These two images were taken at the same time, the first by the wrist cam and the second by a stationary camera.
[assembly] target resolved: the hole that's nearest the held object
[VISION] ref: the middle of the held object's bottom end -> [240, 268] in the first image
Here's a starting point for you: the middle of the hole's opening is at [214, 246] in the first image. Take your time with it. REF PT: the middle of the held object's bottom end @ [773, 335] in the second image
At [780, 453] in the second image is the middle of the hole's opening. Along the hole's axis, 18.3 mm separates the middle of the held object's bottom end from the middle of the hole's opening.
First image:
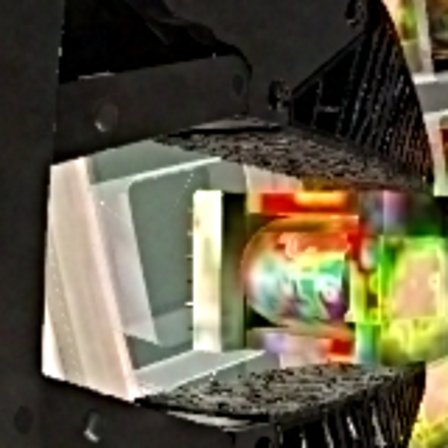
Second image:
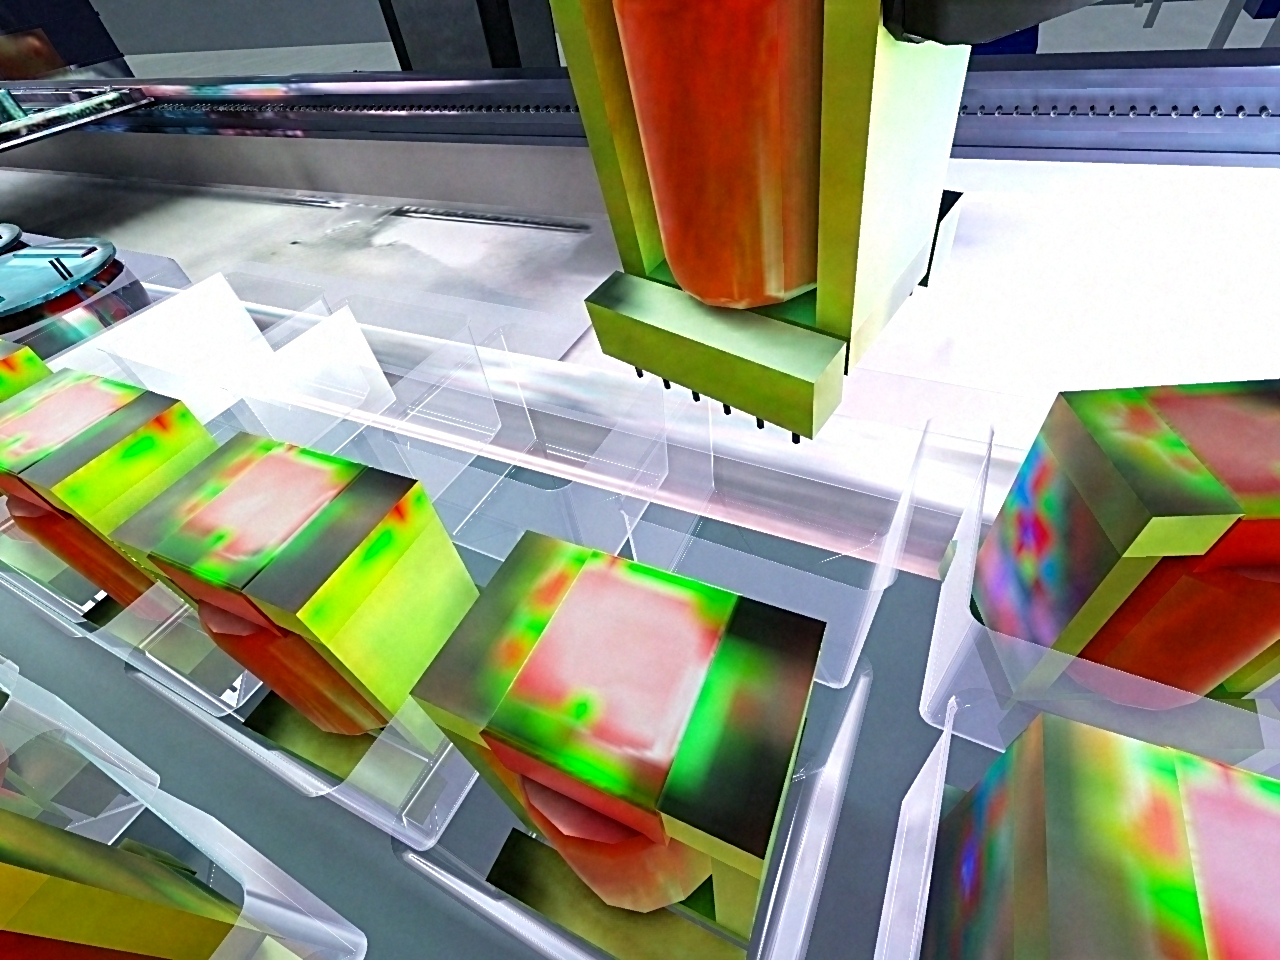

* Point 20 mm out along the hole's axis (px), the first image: [256, 249]
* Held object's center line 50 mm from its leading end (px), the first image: [408, 277]
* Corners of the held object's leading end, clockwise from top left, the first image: [187, 207], [291, 211], [289, 323], [186, 331]
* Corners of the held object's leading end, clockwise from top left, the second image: [754, 253], [913, 293], [797, 445], [636, 376]
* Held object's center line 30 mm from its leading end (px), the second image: [762, 107]
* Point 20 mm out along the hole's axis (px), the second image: [789, 344]
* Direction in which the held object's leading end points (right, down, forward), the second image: [0.22, 0.58, 0.79]
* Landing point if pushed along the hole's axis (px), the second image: [767, 433]
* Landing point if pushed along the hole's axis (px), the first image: [203, 264]
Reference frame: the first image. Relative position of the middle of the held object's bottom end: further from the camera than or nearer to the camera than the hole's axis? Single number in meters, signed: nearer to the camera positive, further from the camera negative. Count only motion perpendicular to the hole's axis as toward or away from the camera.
0.0027
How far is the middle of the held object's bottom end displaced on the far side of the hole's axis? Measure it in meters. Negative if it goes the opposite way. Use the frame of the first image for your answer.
-0.0027
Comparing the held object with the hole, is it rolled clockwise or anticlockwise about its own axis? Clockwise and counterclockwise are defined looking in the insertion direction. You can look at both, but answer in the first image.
Clockwise
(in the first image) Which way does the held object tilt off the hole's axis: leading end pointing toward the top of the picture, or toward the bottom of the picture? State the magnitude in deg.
Down, 1 degree
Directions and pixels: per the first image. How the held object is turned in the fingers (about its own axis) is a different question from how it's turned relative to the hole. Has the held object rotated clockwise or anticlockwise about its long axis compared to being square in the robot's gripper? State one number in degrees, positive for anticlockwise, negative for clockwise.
2
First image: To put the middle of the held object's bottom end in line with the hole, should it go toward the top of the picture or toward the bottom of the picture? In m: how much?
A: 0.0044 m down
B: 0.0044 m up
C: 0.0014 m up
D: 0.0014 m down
B
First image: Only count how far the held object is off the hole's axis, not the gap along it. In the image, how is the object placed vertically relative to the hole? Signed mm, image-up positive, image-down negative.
-4.4 mm
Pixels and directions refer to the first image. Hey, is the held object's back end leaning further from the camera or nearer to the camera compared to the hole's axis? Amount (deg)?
Further, 10 degrees
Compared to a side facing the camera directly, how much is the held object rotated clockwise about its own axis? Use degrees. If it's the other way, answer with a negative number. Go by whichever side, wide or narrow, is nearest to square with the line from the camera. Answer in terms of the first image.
-3
